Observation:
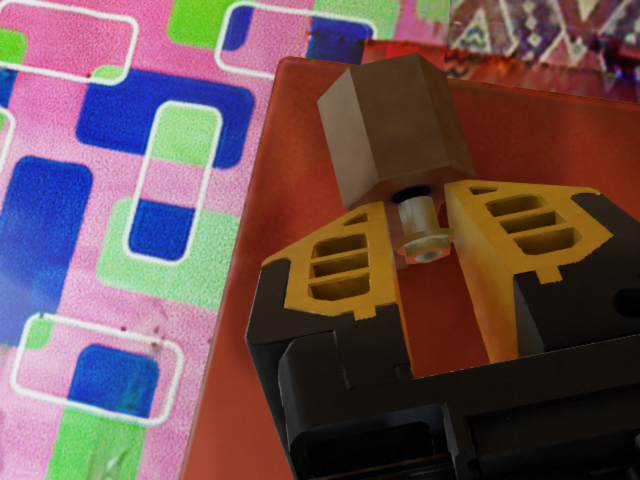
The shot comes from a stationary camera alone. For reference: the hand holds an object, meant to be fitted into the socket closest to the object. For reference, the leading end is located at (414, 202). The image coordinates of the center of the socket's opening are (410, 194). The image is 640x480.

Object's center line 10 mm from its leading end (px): (425, 243)
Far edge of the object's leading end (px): (416, 208)
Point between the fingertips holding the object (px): (419, 216)
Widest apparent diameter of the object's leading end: 35 px
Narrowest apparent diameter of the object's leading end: 11 px
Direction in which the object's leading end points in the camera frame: [-0.21, -0.93, 0.30]
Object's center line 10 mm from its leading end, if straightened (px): (426, 243)
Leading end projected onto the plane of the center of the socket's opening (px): (411, 190)
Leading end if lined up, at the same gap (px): (414, 206)
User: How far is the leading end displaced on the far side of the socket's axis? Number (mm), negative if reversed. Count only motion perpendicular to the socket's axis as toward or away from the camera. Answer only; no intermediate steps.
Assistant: -2.6
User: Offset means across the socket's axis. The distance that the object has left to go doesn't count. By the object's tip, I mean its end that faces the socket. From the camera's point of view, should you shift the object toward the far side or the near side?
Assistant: The far side
